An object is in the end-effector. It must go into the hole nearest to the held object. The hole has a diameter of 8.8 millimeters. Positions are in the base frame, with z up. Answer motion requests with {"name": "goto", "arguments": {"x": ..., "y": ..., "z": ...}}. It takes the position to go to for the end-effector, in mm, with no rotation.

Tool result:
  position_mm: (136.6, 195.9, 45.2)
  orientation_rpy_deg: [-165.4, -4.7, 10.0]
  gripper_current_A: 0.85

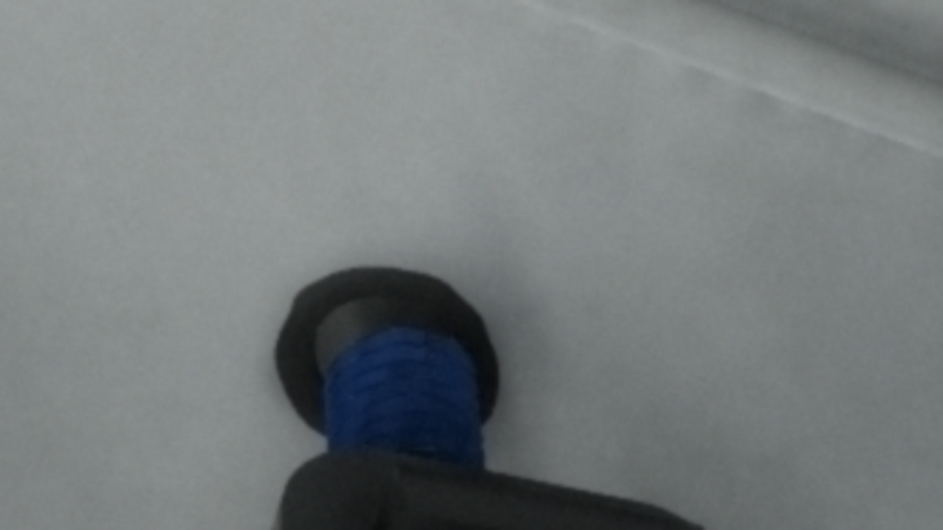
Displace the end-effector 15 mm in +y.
{"name": "goto", "arguments": {"x": 136.6, "y": 210.9, "z": 45.2}}
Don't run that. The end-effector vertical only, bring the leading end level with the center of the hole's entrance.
{"name": "goto", "arguments": {"x": 136.6, "y": 195.9, "z": 40.4}}
